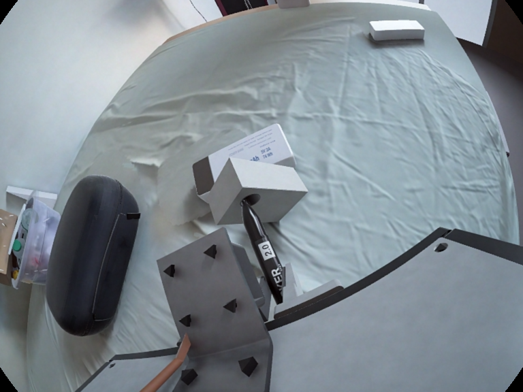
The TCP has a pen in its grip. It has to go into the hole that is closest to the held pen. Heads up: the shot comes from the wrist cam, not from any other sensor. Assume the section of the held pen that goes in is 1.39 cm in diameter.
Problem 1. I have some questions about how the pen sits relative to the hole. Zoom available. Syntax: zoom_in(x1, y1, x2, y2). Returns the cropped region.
zoom_in(180, 160, 290, 270)
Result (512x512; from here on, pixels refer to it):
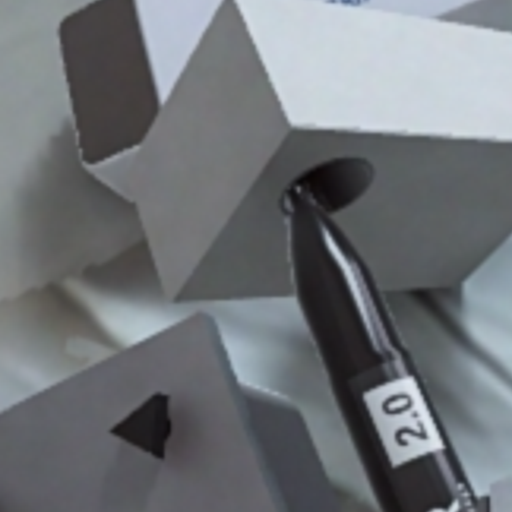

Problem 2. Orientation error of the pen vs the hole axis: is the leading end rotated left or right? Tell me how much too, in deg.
right, 1°

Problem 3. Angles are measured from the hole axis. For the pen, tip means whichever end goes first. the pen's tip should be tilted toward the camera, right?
no

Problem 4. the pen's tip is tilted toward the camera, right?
yes

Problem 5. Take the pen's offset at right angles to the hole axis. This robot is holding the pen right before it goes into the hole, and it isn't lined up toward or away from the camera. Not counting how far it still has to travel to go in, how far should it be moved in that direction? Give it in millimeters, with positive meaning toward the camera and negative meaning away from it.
-12.0 mm

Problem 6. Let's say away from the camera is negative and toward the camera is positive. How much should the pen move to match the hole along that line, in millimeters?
-12.0 mm

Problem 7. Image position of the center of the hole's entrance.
(327, 189)

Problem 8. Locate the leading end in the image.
(291, 184)

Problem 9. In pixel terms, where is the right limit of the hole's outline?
(369, 170)

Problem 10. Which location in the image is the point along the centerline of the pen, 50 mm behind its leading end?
(398, 437)

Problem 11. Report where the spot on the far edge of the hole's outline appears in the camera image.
(335, 209)

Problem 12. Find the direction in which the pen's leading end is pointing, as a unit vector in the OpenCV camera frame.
[-0.38, -0.81, 0.45]

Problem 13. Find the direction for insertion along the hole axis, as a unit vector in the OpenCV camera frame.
[-0.38, -0.78, 0.50]

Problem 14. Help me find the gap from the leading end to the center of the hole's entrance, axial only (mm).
3.0 mm

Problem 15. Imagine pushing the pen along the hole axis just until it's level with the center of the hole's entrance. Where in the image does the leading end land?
(286, 171)

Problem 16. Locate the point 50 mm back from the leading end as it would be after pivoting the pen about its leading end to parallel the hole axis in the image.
(400, 431)
